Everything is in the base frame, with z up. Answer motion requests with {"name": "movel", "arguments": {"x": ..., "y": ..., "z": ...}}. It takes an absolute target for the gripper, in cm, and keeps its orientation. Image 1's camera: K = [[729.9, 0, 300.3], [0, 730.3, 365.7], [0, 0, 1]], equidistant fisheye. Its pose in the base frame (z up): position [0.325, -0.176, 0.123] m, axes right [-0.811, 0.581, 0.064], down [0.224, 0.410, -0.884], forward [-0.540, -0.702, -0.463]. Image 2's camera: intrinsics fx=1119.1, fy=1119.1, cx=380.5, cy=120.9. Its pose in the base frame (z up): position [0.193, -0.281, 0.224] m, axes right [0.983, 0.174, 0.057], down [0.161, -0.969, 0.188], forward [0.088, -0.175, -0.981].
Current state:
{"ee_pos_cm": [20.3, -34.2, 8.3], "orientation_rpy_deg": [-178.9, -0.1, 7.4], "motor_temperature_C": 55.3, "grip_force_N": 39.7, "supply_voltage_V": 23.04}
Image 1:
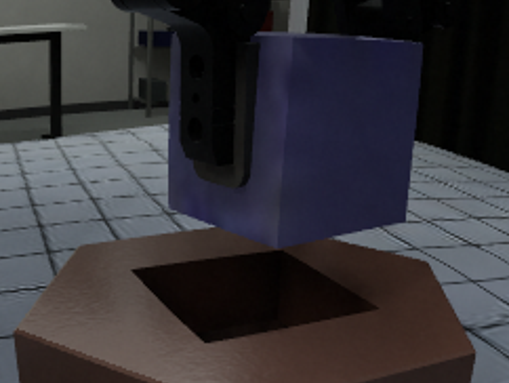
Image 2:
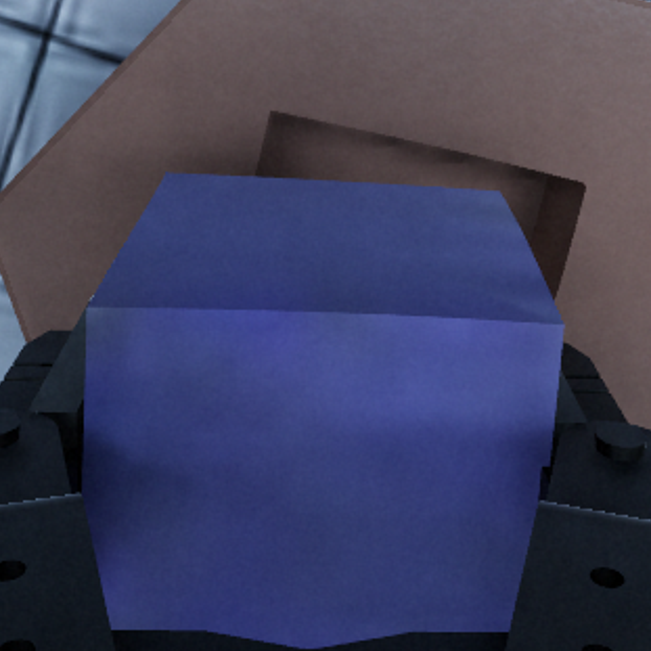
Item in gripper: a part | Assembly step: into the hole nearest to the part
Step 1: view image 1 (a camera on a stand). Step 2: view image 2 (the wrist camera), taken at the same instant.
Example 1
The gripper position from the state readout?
[20.3, -34.2, 8.3]
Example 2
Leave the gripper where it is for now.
{"name": "movel", "arguments": {"x": 20.3, "y": -34.2, "z": 8.3}}
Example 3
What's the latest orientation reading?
[-178.9, -0.1, 7.4]
